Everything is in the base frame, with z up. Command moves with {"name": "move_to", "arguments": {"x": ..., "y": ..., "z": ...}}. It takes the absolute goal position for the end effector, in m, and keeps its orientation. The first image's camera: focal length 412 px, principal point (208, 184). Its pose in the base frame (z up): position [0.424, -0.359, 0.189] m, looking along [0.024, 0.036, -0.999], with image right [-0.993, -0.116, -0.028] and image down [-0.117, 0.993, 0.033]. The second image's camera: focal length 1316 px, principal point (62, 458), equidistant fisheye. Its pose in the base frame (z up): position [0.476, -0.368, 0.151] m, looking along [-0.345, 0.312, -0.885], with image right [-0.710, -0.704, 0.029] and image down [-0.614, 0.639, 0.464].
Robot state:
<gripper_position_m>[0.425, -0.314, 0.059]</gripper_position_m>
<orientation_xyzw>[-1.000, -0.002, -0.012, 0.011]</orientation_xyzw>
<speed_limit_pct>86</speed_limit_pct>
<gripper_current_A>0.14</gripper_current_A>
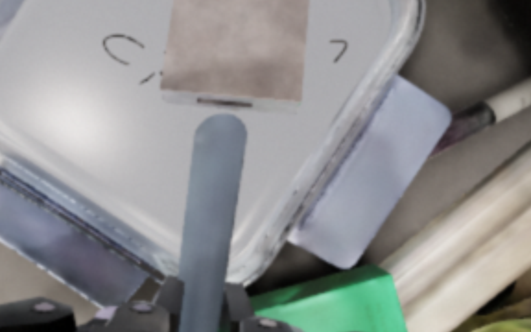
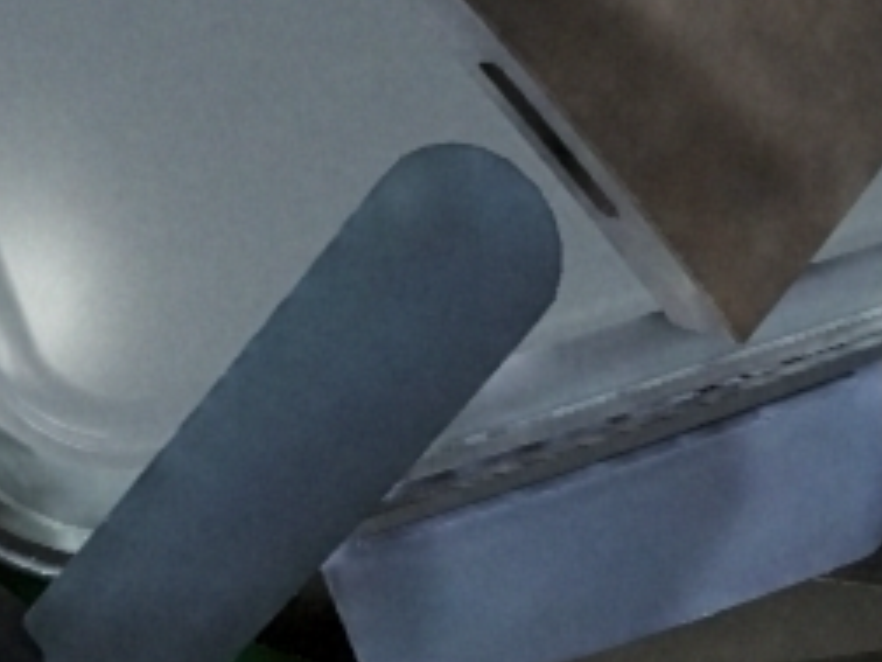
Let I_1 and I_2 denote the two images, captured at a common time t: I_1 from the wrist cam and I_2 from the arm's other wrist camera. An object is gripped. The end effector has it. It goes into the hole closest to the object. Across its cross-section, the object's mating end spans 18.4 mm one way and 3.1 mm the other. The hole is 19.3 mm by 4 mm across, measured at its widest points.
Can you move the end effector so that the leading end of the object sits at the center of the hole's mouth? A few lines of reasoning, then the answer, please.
Now at [0.425, -0.314, 0.059]
Move by [0.000, -0.004, -0.001]
x: 0.425 + 0.000 = 0.425
y: -0.314 - 0.004 = -0.318
z: 0.059 - 0.001 = 0.058
=> {"name": "move_to", "arguments": {"x": 0.425, "y": -0.318, "z": 0.058}}
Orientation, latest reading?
[-1.000, -0.002, -0.012, 0.011]
